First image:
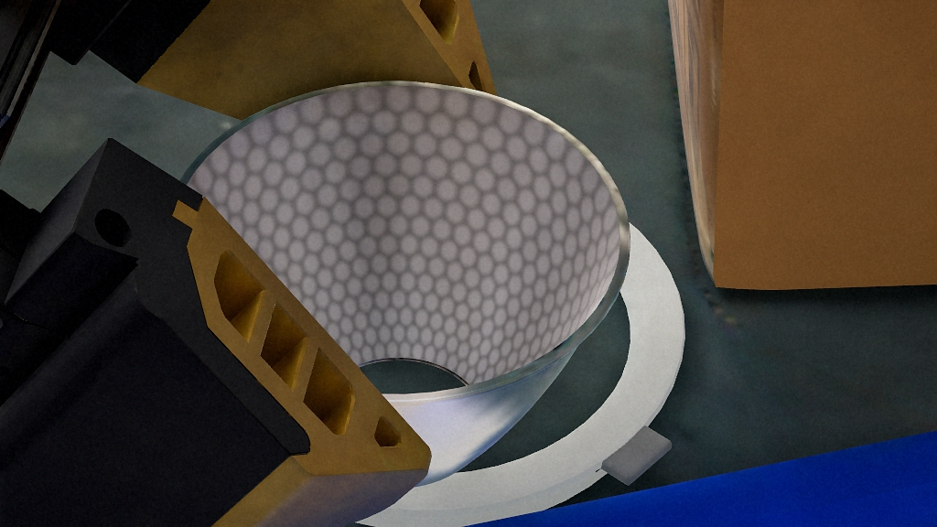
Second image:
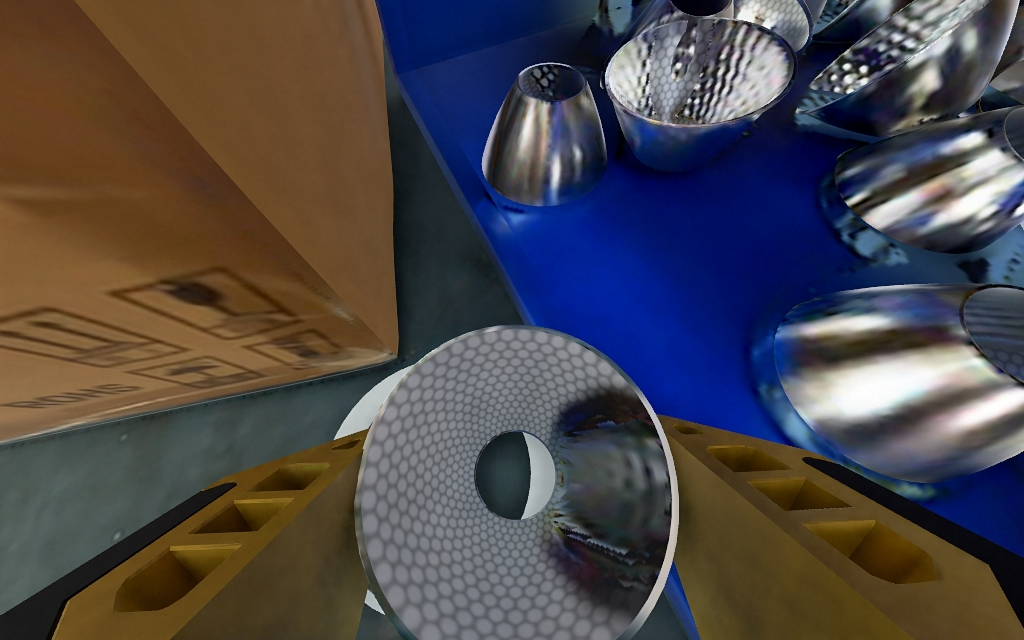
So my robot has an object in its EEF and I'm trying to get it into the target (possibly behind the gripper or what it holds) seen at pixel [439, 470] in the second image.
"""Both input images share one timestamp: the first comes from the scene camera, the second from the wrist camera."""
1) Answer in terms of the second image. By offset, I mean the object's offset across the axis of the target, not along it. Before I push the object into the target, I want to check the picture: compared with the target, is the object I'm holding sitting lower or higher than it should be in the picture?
lower
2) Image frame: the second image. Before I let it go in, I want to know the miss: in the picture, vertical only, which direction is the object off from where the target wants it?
Down
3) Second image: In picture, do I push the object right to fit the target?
No
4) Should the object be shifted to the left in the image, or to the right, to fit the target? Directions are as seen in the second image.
It should be shifted to the left.
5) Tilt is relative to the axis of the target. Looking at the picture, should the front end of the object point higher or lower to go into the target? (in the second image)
higher
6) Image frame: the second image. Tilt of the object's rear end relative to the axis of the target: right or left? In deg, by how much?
0 deg
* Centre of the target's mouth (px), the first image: (437, 324)
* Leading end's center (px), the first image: (397, 420)
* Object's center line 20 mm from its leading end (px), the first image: (397, 339)
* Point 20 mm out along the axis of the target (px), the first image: (432, 244)
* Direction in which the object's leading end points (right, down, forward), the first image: [-0.01, 0.72, 0.69]
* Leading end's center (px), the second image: (515, 473)
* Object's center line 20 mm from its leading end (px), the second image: (515, 470)
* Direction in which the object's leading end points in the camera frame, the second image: [0.01, 0.47, 0.88]
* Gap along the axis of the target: 4.9 mm
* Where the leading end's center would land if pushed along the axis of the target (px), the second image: (515, 472)
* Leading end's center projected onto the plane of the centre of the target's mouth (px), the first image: (399, 439)
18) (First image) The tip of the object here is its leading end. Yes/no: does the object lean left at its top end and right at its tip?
no
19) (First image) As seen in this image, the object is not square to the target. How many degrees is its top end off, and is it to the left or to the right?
3 degrees, to the right
